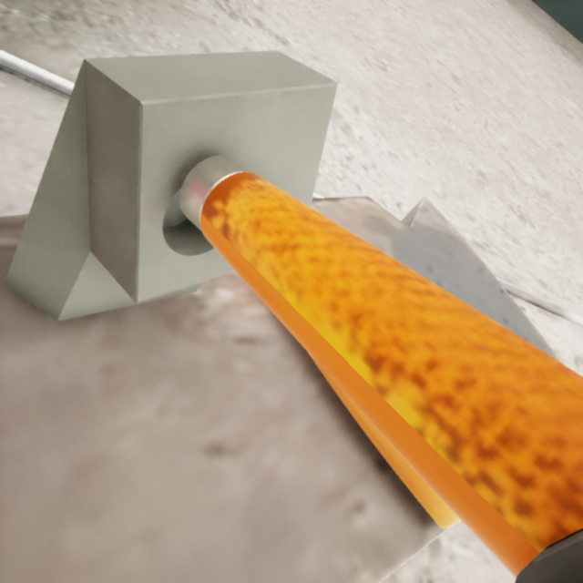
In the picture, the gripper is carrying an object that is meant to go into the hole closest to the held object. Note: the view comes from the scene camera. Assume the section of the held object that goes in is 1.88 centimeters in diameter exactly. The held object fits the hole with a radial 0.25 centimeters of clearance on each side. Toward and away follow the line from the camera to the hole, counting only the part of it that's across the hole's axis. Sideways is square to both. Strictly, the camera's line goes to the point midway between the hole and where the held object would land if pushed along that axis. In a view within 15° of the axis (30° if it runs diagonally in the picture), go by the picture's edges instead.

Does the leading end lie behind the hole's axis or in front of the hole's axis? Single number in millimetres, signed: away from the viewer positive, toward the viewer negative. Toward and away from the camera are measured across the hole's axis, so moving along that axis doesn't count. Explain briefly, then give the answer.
Leading end at (208, 187), hole at (204, 215)
Gap along the axis ≈ 3.2 mm
Pushed straight in, it lands at (201, 181)
Its miss has a component of 24.3 px toward the viewer
Scale that way ≈ 2.97 px/mm
Offset = 24.3 / 2.97 = 8.2 mm
Final answer: -8.2
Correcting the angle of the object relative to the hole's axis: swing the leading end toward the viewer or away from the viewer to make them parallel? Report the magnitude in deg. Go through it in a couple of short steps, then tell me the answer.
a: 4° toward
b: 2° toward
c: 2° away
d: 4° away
Leading end at (208, 187)
50 mm back along its center line: (351, 306)
If it were straight, that would be at (356, 307)
The difference has a component of 4.2 px toward the viewer
At about 2.45 px/mm, that's 4.2 / 2.45 = 1.7 mm
Its back end leans asin(1.7 / 50) = 2° that way, so its leading end points away from the viewer
Final answer: b
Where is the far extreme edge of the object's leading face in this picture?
(228, 204)
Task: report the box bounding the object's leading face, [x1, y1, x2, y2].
[176, 153, 239, 219]
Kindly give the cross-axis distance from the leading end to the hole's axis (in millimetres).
10.0
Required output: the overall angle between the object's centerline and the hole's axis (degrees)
2
